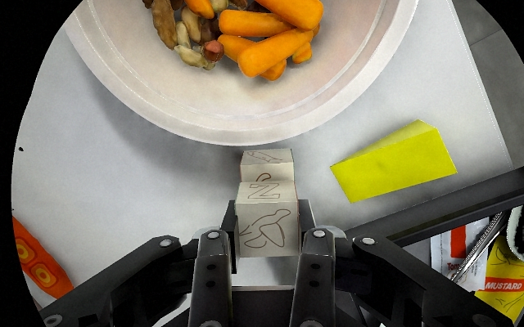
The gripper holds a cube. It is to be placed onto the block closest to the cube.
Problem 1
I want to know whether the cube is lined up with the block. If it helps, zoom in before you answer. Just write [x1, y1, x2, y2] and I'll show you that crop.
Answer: [170, 100, 310, 240]
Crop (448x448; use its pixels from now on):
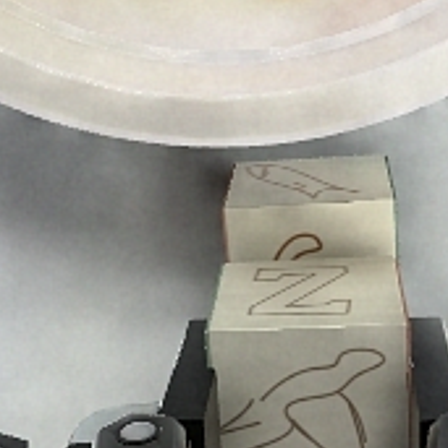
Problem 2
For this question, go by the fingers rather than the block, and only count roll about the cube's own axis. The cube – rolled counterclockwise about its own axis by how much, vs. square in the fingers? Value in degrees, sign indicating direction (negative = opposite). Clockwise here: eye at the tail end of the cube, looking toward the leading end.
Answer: +1
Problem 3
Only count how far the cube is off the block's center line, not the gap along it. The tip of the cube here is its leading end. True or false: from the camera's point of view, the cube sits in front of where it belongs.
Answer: False
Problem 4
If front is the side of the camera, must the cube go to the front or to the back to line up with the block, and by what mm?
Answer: To the front, 9.2 mm.
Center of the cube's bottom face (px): [313, 336]
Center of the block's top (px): [313, 282]
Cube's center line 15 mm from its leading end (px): [312, 374]
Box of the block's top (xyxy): [219, 197, 404, 363]
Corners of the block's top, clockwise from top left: [219, 207], [397, 197], [404, 354], [234, 363]
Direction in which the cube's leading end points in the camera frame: [0.02, -0.30, 0.95]
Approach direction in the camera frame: [0.02, -0.31, 0.95]
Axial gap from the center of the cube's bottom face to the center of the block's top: 2.7 mm
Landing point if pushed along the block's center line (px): [313, 330]
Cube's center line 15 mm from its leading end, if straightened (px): [312, 374]
